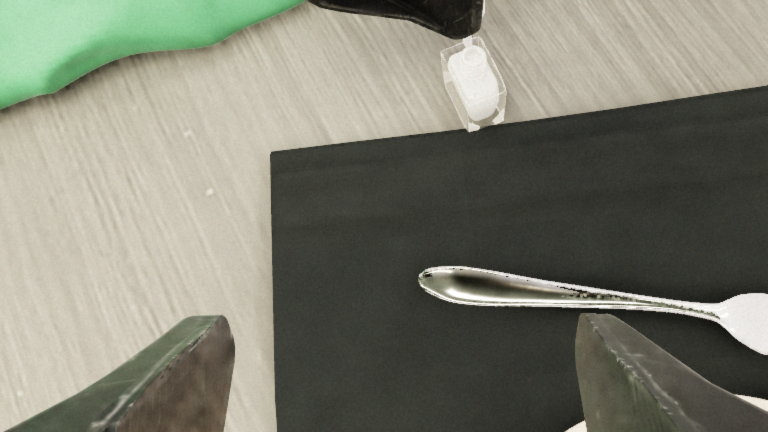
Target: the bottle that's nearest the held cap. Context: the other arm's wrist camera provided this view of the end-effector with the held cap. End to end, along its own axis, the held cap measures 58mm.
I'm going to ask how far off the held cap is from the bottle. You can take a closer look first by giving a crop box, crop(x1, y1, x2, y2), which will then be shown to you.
crop(410, 0, 510, 100)
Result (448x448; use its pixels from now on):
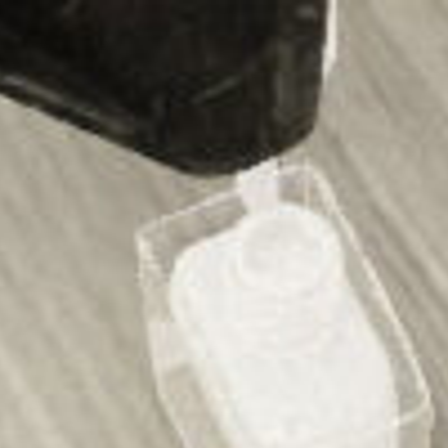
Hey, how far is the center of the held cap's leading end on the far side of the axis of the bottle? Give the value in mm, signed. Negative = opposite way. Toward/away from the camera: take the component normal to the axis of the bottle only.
0.1
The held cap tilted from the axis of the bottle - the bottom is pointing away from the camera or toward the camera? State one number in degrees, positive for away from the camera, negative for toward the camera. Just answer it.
-1
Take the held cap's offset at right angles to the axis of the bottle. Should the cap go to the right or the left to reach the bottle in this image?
The right
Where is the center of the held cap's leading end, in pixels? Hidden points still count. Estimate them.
[259, 208]
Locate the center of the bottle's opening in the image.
[281, 247]
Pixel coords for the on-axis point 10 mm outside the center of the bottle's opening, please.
[280, 192]
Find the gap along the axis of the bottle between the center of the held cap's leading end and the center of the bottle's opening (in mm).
7.2 mm
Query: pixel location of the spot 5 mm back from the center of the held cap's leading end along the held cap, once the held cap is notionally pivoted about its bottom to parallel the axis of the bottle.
[258, 180]
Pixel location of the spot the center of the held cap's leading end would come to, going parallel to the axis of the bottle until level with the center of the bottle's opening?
[260, 247]
